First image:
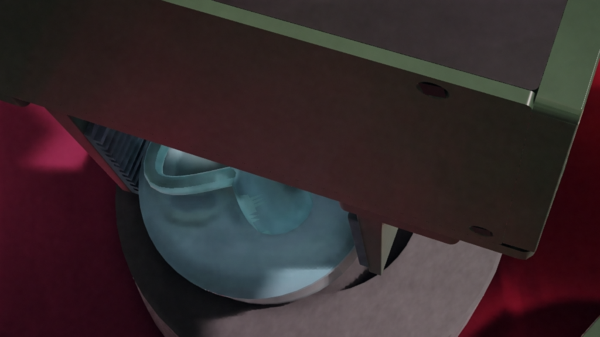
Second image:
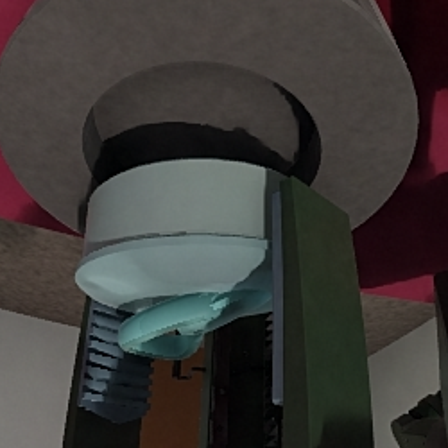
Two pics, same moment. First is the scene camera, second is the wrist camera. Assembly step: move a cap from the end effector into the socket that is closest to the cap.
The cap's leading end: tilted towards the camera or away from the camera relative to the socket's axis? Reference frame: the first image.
away

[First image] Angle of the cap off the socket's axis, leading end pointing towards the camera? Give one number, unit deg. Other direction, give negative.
-8

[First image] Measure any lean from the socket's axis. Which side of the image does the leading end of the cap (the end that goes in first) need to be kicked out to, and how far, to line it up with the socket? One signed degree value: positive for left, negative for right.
9°

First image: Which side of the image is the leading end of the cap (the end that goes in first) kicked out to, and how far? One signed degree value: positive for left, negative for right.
-9°

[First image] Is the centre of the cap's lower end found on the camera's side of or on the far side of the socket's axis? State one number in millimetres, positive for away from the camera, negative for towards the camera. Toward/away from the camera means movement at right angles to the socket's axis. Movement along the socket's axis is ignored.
-5.9

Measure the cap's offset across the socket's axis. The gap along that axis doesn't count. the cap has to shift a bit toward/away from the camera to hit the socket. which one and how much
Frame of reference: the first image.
away, 5.9 mm

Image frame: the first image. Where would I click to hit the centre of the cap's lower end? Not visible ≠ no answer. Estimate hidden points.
(269, 197)

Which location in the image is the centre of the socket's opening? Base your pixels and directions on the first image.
(312, 188)

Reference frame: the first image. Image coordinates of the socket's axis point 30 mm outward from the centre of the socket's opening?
(314, 148)

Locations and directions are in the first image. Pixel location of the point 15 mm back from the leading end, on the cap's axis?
(260, 184)

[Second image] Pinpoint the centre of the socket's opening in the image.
(200, 160)

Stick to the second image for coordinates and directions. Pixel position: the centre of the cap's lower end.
(199, 214)

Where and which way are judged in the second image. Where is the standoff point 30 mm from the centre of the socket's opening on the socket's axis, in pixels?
(192, 254)

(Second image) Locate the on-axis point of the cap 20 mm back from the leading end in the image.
(200, 281)

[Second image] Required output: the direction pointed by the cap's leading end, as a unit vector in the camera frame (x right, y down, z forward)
[0.00, -0.87, 0.48]

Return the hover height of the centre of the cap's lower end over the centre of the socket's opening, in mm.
7.9

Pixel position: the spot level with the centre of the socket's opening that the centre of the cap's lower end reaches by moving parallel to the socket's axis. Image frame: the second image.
(201, 192)

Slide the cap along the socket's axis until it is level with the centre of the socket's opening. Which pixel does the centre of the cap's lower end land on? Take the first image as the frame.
(270, 206)

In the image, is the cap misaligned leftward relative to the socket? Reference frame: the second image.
No

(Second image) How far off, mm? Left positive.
-1.0 mm

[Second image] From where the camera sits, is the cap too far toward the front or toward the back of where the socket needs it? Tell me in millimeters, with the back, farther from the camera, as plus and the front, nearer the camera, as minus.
+14.1 mm

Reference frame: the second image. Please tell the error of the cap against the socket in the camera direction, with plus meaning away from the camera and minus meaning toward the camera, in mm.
+14.1 mm
